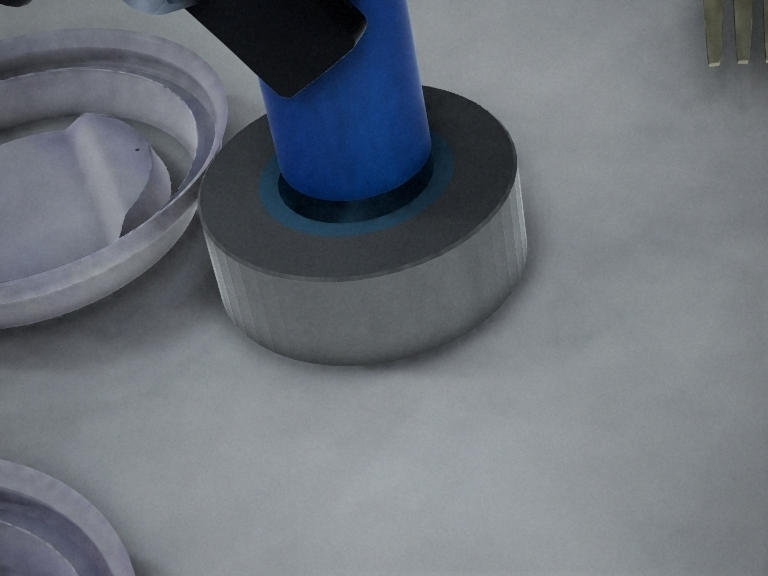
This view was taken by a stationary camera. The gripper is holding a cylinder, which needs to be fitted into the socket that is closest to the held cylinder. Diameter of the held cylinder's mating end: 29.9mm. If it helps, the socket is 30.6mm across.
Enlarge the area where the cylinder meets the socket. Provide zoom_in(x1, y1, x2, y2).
zoom_in(280, 50, 530, 300)
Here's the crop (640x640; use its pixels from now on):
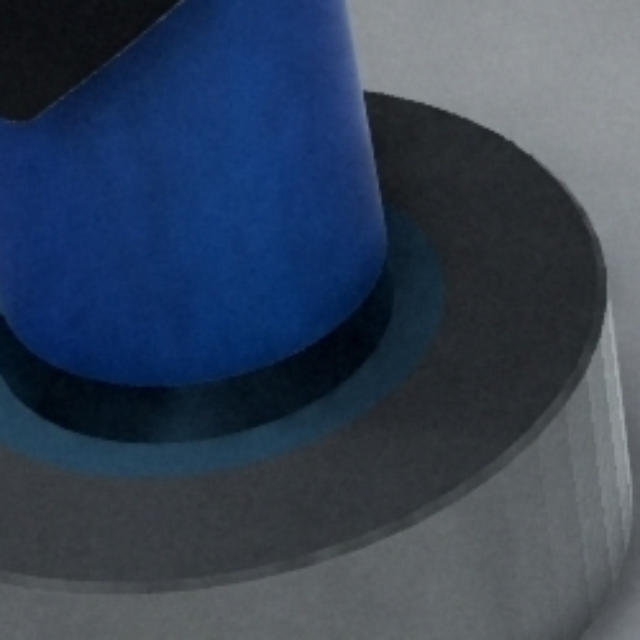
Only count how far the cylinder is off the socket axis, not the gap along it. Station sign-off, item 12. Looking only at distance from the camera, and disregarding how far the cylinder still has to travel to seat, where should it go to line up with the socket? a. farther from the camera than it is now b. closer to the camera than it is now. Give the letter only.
b
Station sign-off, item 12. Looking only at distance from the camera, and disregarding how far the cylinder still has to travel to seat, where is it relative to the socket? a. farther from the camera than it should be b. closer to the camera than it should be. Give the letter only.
a
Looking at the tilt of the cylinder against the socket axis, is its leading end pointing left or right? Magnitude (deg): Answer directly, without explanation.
0.0 degrees
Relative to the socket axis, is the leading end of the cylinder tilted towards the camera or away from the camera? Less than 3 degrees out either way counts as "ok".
ok
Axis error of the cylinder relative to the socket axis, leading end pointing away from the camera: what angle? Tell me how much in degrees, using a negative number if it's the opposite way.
-0.5
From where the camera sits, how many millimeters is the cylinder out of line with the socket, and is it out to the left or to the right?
0.7 mm, to the right
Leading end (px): (193, 268)
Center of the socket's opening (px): (193, 316)
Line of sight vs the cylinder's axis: 54.8 degrees
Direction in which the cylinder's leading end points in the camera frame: [0.15, 0.76, 0.64]
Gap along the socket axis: 2.2 mm
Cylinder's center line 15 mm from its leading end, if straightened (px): (161, 105)
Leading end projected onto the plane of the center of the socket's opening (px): (197, 291)
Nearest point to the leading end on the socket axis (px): (189, 293)
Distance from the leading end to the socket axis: 3.0 mm
